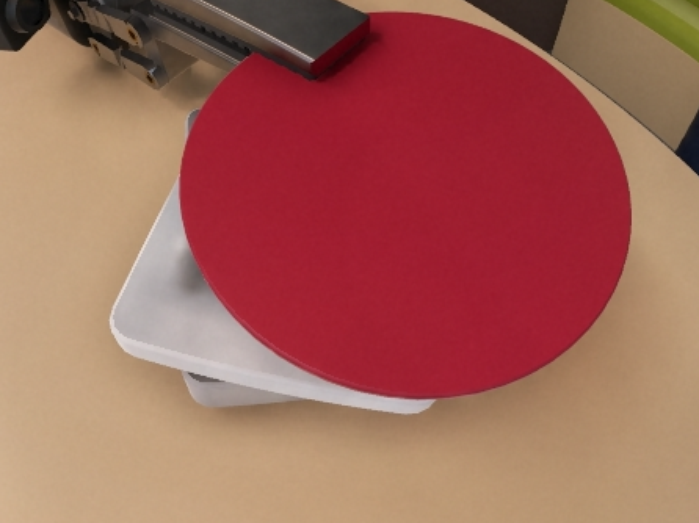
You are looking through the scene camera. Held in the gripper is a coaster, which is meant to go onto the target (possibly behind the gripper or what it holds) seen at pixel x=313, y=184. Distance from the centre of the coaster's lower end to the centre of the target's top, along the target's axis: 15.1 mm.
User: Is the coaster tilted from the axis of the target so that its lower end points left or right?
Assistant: right
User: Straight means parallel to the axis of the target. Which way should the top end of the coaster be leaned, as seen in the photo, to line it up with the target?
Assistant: Right
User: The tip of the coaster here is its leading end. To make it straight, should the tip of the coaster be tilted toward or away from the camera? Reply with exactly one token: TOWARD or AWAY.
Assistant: TOWARD
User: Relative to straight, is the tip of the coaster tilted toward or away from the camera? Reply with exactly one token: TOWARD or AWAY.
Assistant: AWAY
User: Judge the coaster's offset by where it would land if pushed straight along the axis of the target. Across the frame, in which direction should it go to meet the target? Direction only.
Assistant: left
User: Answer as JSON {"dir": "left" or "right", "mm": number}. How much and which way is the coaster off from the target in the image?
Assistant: {"dir": "right", "mm": 20.0}
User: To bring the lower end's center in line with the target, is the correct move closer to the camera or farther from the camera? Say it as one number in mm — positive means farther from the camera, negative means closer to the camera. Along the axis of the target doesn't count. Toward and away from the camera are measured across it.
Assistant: 2.6
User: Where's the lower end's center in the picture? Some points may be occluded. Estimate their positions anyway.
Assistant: (414, 157)
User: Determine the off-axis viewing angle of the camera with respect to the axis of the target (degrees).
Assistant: 45.1
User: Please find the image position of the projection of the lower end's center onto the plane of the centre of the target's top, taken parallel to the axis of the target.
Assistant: (400, 209)
